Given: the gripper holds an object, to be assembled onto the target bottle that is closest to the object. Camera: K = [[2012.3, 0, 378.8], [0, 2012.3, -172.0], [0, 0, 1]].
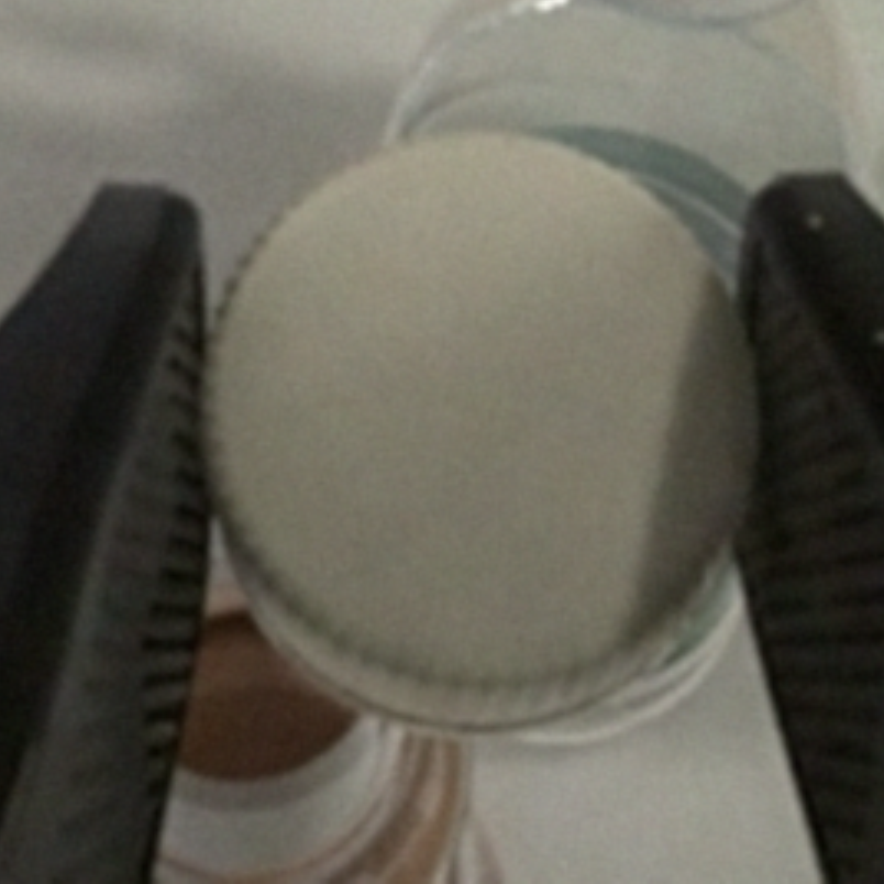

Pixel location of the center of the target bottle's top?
(245, 635)
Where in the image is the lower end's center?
(470, 460)
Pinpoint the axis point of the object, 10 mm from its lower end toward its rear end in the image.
(475, 413)
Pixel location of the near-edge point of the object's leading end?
(466, 740)
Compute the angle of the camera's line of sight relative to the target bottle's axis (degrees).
22
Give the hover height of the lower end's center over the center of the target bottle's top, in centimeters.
3.60
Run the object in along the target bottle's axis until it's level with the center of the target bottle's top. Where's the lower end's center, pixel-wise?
(438, 686)
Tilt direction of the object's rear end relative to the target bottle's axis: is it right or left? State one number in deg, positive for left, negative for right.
2
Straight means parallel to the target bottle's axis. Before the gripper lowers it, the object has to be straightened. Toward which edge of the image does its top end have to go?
Right
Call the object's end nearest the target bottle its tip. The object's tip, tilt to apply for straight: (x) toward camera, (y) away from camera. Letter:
x
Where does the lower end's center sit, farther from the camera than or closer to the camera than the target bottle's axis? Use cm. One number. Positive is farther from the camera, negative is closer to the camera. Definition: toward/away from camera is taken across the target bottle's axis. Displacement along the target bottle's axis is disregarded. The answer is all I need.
-0.30
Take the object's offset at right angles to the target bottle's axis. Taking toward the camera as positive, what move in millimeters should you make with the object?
-3.0 mm
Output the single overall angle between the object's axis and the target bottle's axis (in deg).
12
